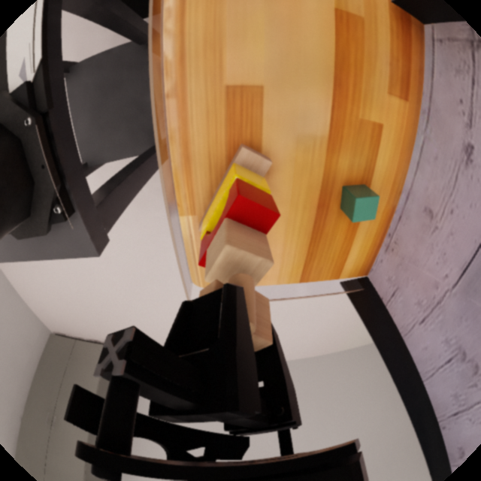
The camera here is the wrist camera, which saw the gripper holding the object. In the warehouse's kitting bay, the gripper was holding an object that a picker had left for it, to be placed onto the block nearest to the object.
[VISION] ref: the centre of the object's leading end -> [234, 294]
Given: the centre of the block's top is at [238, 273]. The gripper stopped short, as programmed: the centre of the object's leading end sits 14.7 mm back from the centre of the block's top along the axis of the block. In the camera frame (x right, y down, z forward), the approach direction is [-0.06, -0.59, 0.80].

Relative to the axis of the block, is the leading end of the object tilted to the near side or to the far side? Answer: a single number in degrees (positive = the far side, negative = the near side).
1
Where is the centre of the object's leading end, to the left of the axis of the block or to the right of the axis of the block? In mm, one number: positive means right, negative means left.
-2.6
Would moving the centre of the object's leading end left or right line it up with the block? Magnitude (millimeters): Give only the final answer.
2.6 mm right
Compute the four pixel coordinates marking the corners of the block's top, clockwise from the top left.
[226, 245], [275, 264], [248, 295], [203, 282]
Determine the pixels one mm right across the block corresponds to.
1.8
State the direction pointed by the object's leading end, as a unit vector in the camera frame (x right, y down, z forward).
[0.02, -0.58, 0.81]
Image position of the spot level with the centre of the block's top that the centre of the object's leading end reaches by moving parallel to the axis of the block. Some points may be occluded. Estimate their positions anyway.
[233, 274]
